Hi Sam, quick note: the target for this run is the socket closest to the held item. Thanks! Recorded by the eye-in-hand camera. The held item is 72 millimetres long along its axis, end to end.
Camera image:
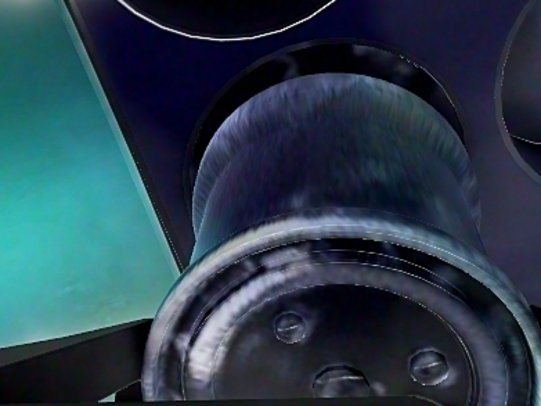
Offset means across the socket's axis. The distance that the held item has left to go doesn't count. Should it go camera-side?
Yes.
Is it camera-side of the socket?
No.
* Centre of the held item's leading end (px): (332, 199)
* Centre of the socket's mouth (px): (327, 174)
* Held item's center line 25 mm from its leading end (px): (334, 252)
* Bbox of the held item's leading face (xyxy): [197, 70, 472, 309]
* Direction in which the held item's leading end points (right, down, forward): [0.10, -0.43, 0.90]
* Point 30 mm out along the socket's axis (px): (347, 233)
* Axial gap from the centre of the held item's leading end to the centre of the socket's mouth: 7 mm
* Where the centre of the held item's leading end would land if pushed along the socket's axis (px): (328, 186)
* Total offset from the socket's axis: 4 mm
